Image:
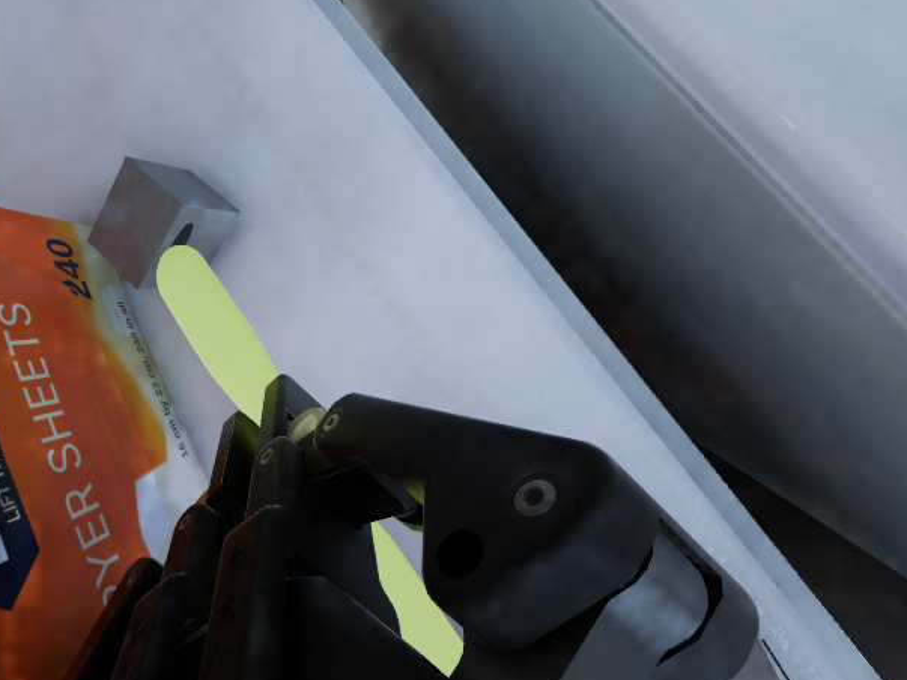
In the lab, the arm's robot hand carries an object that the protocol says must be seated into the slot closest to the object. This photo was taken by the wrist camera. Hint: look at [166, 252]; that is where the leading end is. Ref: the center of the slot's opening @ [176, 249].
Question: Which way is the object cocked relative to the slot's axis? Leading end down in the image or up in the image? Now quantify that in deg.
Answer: 13° up
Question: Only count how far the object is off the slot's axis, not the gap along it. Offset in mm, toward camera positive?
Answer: 7 mm
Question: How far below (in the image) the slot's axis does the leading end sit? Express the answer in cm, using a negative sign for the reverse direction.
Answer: 0.3
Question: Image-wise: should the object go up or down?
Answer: Up
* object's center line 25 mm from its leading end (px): [201, 307]
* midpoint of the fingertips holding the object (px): [275, 418]
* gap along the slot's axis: 0.2 cm
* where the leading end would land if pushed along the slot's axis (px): [162, 249]
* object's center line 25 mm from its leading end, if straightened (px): [213, 296]
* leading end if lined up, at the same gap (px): [179, 252]
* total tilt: 13°
